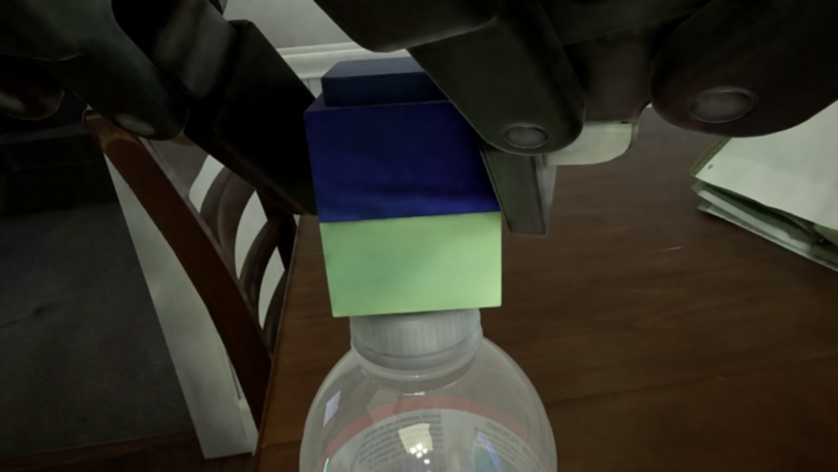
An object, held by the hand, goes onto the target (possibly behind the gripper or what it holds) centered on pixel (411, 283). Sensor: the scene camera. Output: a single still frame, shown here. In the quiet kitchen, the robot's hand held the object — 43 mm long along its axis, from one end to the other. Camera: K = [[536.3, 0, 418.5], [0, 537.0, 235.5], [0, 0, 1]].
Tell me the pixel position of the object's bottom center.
(415, 273)

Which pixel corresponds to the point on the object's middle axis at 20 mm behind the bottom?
(409, 184)

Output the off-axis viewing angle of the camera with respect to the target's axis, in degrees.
60

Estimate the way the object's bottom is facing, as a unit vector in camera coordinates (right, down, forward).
[0.06, 0.91, 0.40]

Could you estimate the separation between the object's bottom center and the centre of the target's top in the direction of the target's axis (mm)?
1.2

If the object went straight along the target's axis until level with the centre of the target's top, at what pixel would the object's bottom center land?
(415, 277)

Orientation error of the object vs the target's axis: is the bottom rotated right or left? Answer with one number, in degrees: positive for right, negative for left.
-1

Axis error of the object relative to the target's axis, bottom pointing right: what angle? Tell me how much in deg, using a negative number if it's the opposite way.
-1

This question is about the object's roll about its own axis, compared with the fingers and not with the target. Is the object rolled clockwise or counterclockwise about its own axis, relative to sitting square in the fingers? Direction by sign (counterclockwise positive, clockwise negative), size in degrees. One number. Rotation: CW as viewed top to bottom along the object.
+21

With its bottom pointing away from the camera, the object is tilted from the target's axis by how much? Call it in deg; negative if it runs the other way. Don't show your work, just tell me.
-1

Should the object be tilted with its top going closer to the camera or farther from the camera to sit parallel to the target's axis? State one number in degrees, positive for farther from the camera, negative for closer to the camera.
-1

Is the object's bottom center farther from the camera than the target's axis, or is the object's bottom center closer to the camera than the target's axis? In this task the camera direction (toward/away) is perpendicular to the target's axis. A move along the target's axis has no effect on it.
farther

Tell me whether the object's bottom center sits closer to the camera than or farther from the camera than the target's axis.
farther

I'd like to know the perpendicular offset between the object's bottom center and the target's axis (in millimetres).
2.3
